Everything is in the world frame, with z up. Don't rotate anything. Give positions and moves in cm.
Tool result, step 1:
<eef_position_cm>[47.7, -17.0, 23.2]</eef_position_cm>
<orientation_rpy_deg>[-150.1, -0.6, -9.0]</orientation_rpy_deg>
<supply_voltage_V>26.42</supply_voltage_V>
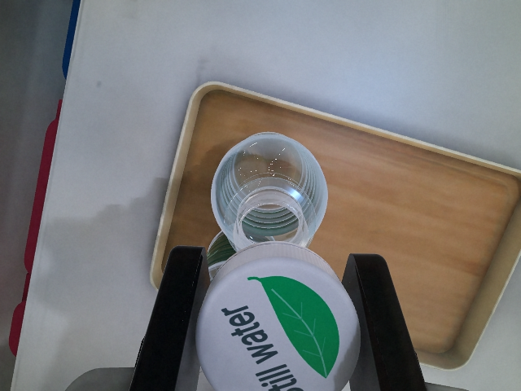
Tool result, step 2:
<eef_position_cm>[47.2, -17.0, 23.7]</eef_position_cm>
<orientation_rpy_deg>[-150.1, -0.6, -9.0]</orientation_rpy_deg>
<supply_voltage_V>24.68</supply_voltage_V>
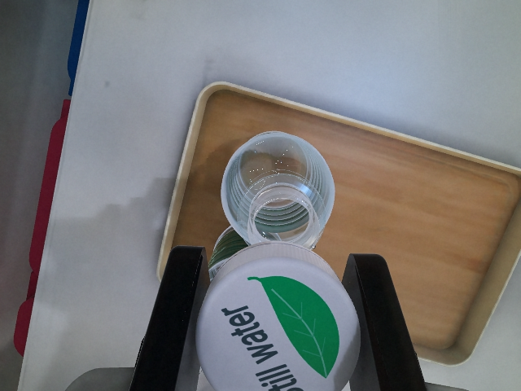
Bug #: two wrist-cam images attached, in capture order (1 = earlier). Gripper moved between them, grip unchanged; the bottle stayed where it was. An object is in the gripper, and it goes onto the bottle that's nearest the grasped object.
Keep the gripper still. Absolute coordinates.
[47.2, -17.0, 23.7]
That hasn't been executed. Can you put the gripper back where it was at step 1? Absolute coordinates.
[47.7, -17.0, 23.2]
